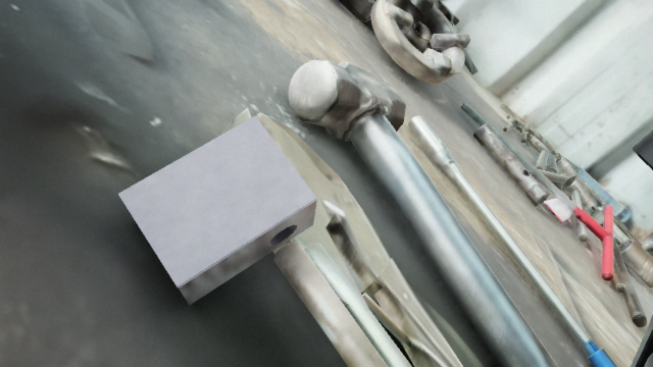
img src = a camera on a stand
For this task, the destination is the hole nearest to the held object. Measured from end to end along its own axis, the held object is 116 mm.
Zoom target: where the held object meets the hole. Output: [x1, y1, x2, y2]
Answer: [230, 190, 380, 340]
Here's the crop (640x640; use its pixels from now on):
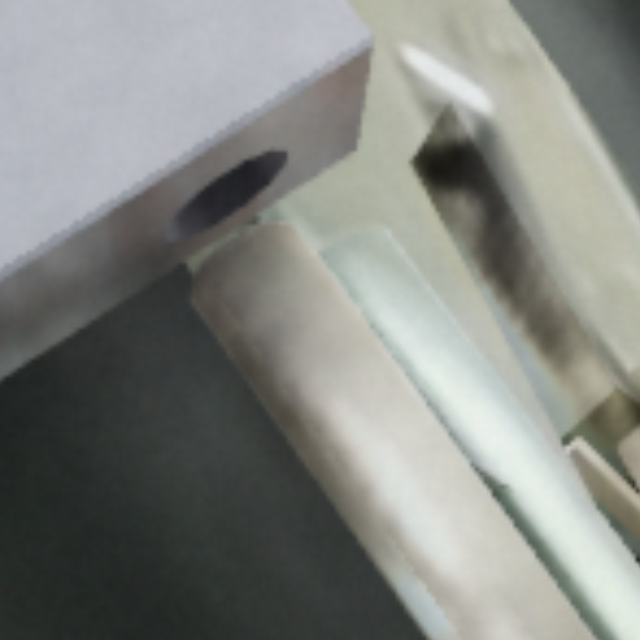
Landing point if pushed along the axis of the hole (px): (220, 230)
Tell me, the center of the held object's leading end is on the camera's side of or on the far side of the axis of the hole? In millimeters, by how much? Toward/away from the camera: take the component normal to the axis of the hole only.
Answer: 8 mm to the far side
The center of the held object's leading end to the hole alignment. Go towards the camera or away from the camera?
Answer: Towards
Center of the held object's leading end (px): (234, 249)
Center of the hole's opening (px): (227, 195)
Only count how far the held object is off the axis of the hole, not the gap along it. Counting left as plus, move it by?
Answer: -2 mm
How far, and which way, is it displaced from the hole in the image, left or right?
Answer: 2 mm left
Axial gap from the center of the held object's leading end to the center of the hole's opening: 2 mm
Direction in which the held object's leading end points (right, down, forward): [-0.58, -0.77, 0.28]
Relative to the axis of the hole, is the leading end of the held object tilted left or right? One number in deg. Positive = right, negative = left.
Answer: 0
